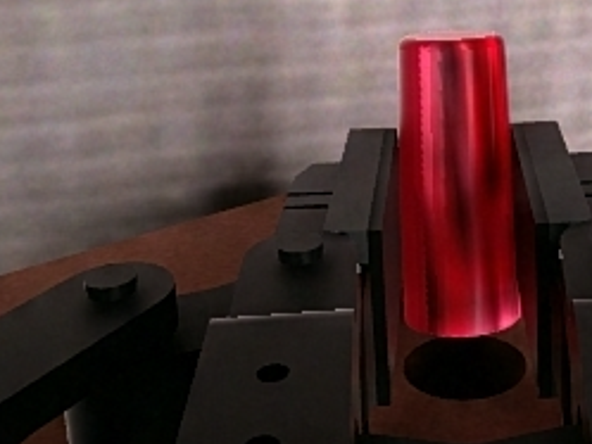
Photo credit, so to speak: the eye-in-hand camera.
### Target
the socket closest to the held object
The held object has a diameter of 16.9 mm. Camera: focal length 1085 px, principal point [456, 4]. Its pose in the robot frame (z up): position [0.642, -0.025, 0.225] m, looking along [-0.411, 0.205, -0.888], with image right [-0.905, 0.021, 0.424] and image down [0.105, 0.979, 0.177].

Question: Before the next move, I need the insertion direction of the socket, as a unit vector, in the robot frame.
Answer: [0.00, 1.00, 0.00]
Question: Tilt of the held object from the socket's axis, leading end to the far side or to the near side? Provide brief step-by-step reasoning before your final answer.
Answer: Leading end at [462, 315]
30 mm back along its center line: [454, 112]
If it were straight, that would be at [458, 118]
The difference has a component of 8.2 px to the far side
At about 2.14 px/mm, that's 8.2 / 2.14 = 3.8 mm
Its back end leans asin(3.8 / 30) = 7° that way, so its leading end points to the near side
Answer: Near side
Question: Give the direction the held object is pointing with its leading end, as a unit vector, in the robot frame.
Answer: [0.04, 0.99, 0.12]
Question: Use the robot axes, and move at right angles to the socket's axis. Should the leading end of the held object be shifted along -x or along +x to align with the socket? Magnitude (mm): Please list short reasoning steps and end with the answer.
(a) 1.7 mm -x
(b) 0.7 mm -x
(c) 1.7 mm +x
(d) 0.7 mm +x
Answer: Move right ≈ 0.2 mm, along [-0.91, 0.00, 0.42]
Move to the far side ≈ -2.2 mm, along [-0.42, 0.00, -0.91]
x: 0.2 × -0.91 + -2.2 × -0.42 = 0.7 mm
Answer: d
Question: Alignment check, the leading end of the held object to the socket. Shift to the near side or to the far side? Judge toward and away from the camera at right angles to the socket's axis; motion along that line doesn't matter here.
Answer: Near side
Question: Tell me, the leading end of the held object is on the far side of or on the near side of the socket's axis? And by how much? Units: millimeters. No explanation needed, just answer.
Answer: 2.2 mm to the far side
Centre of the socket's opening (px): [464, 365]
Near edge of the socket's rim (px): [465, 400]
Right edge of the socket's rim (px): [526, 364]
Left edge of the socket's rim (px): [402, 366]
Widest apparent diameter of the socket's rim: 124 px
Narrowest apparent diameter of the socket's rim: 66 px
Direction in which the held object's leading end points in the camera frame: [0.04, 1.00, 0.08]
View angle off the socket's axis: 60°
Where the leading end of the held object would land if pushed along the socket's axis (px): [463, 357]
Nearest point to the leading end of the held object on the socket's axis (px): [463, 322]
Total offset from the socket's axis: 2.2 mm
